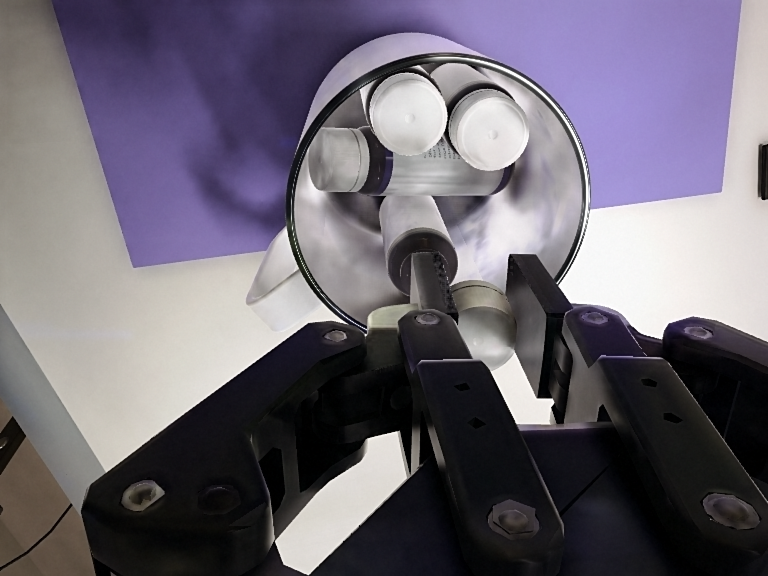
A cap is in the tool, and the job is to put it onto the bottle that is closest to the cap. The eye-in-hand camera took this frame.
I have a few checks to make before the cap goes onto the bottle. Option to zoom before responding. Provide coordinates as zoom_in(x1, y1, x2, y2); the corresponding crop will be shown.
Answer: zoom_in(340, 200, 540, 400)
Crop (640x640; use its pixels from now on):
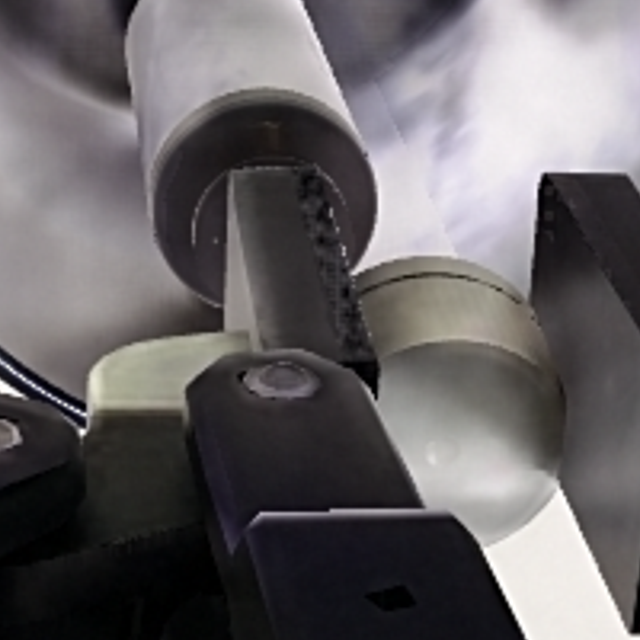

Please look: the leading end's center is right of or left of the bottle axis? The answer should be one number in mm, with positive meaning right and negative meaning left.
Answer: 8.9

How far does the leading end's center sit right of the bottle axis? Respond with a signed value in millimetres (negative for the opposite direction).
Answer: 8.9

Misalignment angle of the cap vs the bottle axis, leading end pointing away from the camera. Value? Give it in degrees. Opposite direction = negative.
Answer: -4

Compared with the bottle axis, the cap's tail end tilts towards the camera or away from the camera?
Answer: Away

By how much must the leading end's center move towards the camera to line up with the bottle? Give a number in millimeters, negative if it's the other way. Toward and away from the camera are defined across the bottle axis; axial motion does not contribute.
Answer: -1.3

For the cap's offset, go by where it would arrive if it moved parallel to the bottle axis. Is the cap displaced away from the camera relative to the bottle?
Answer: No
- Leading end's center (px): (416, 365)
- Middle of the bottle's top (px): (275, 246)
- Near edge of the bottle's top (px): (251, 176)
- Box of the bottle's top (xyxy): [195, 172, 354, 318]
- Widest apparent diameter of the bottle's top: 160 px
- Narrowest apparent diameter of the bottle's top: 145 px
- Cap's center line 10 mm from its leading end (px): (436, 430)
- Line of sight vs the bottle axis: 24°
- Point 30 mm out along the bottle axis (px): (313, 381)
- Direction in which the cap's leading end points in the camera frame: [-0.04, -0.48, 0.87]
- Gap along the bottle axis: 35.3 mm
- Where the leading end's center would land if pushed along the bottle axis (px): (355, 207)
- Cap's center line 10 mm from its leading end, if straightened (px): (438, 421)
